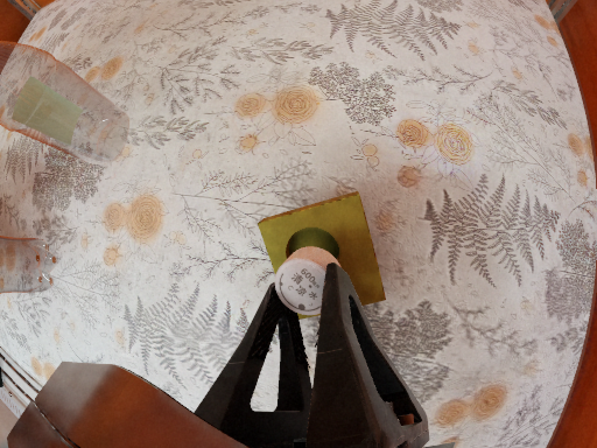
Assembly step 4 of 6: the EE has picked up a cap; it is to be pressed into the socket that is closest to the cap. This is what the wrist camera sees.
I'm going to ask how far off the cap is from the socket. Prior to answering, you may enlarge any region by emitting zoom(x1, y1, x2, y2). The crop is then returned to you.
zoom(250, 170, 390, 310)
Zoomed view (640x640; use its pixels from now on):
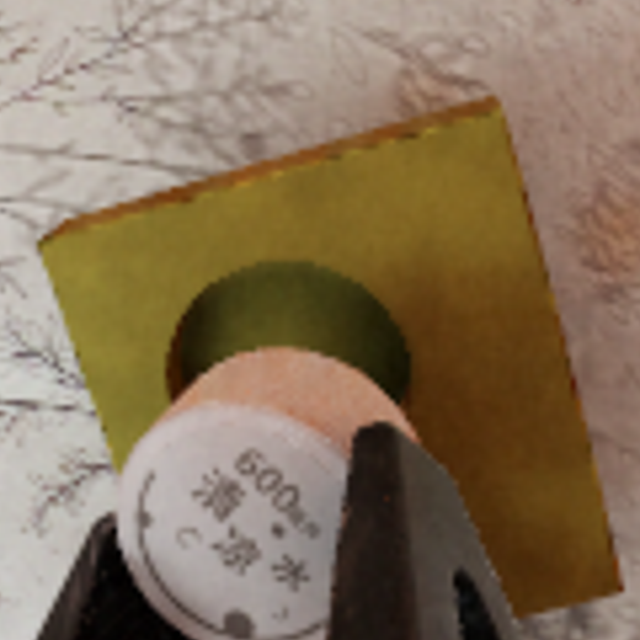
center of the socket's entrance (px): (287, 380)
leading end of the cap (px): (294, 478)
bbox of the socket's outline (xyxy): [166, 260, 411, 494]
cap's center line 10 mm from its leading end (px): (262, 518)
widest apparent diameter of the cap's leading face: 274 px
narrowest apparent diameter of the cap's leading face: 237 px
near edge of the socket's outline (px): (319, 265)
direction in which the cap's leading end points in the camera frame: [0.36, -0.24, 0.90]
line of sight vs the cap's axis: 30°
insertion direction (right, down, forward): [0.15, -0.22, 0.96]
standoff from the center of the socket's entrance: 2.3 cm
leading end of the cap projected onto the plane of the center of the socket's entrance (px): (312, 406)
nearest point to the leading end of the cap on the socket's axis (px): (265, 449)
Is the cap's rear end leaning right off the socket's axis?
no
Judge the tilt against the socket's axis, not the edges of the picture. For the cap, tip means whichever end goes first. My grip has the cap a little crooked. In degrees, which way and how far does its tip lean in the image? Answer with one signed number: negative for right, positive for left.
-12°
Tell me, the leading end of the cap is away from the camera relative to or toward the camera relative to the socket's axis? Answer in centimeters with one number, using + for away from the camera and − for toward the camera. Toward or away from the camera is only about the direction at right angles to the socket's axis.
0.2
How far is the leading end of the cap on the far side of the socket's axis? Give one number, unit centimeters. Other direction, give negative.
0.2
